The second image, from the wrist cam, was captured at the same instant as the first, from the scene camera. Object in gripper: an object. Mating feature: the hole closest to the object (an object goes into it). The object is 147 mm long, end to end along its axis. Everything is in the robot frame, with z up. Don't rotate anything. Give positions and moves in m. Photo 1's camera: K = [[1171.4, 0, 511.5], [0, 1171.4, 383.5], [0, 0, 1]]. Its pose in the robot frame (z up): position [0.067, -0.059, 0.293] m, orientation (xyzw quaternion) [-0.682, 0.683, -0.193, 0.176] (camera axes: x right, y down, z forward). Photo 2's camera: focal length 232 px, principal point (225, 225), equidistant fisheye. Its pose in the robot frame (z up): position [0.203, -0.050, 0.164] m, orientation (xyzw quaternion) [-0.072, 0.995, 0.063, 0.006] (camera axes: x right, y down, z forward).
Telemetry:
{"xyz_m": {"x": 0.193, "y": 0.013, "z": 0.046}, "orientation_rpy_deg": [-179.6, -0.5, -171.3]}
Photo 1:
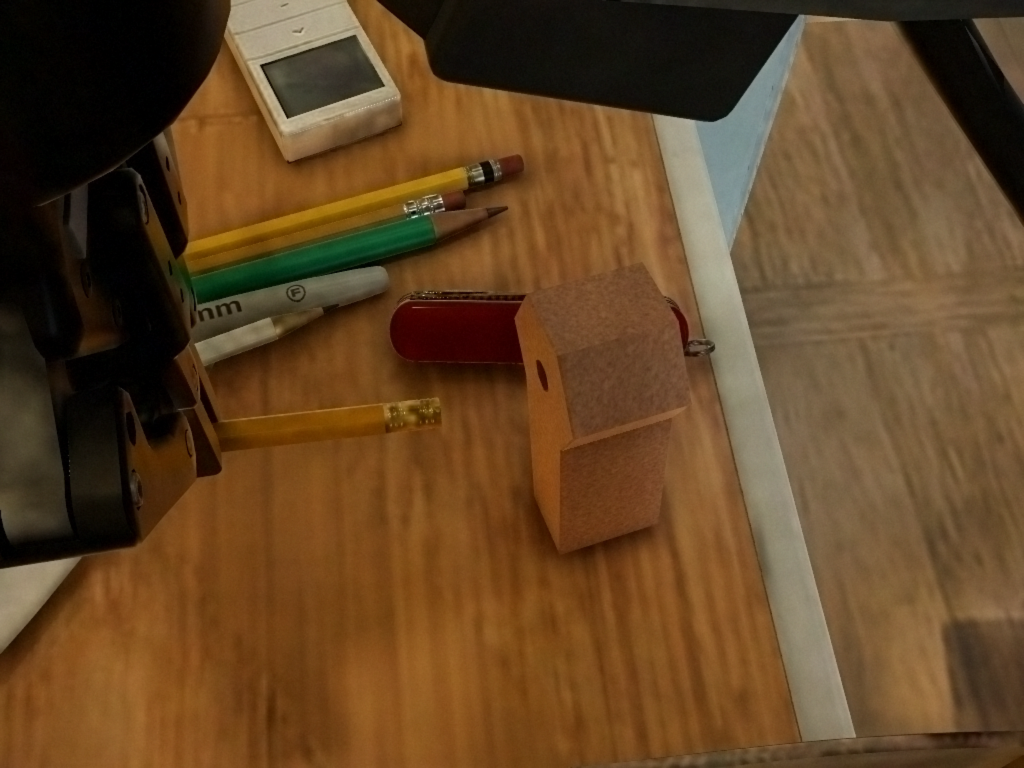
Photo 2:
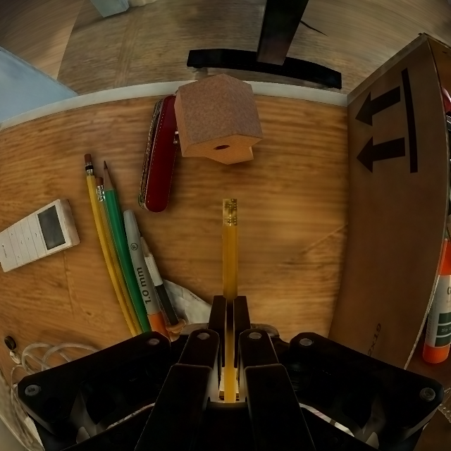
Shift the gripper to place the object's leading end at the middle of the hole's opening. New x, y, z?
{"x": 0.201, "y": -0.012, "z": 0.050}
